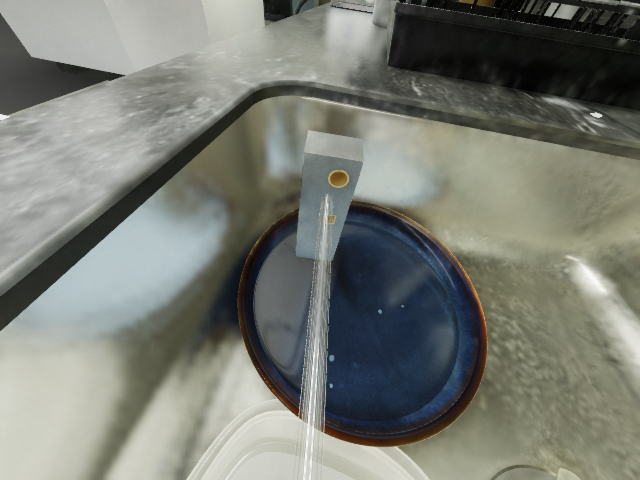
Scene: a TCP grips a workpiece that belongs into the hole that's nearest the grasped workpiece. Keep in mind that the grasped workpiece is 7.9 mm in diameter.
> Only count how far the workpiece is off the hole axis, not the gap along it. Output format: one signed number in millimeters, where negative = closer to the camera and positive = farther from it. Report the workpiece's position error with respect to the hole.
2.7
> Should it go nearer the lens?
Yes
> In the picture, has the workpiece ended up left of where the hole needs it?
Yes
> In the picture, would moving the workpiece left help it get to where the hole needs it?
No
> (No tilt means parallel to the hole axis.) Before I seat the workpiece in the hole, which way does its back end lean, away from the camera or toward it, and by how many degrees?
Toward the camera, by 4 degrees.
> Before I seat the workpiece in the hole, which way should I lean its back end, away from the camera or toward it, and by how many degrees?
Away from the camera, by 4 degrees.
